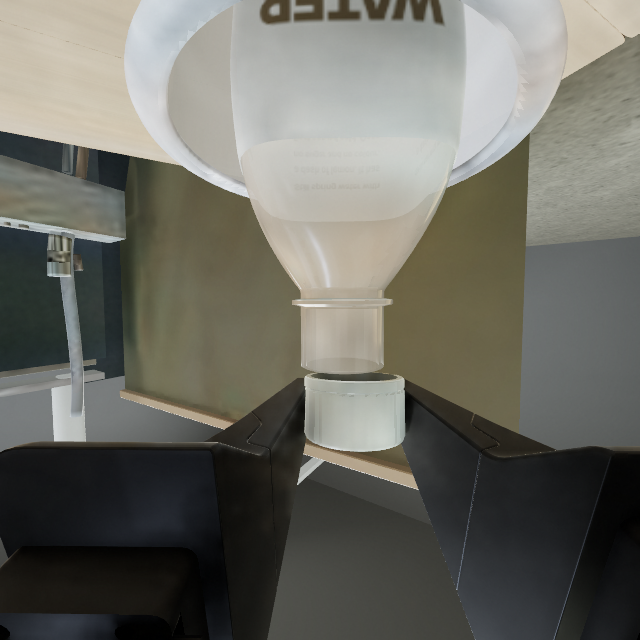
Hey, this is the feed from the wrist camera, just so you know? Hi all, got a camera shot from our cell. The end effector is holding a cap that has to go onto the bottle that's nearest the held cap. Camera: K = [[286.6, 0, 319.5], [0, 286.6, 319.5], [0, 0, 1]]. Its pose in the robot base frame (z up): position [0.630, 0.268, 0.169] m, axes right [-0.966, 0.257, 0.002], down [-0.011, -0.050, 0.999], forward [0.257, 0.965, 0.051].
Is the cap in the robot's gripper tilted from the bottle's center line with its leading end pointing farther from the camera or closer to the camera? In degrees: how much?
8° farther
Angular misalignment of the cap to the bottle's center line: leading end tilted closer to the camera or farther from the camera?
farther
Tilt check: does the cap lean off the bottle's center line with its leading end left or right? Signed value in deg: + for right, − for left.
0
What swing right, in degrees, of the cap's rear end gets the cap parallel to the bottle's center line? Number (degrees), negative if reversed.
0
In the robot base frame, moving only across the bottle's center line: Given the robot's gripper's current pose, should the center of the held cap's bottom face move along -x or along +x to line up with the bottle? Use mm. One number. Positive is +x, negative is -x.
2
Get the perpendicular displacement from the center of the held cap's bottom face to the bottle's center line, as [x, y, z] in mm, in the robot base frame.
[2.3, -8.3, 0.0]
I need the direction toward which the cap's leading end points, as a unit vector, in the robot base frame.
[0.03, 0.13, -0.99]
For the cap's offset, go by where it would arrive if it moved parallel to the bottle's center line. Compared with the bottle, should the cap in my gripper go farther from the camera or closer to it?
It should go closer to the camera.
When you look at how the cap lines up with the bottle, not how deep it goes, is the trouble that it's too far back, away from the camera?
Yes
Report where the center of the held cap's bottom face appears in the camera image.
(353, 375)
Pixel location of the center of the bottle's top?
(342, 364)
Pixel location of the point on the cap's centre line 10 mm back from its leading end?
(353, 406)
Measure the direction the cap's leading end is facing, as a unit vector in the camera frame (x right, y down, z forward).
[0.01, -1.00, 0.08]
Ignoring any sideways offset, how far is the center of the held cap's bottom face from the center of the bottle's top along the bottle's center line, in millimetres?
5 mm
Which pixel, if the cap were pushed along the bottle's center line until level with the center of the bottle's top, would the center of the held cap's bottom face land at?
(353, 359)
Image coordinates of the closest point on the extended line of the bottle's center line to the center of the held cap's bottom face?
(342, 381)
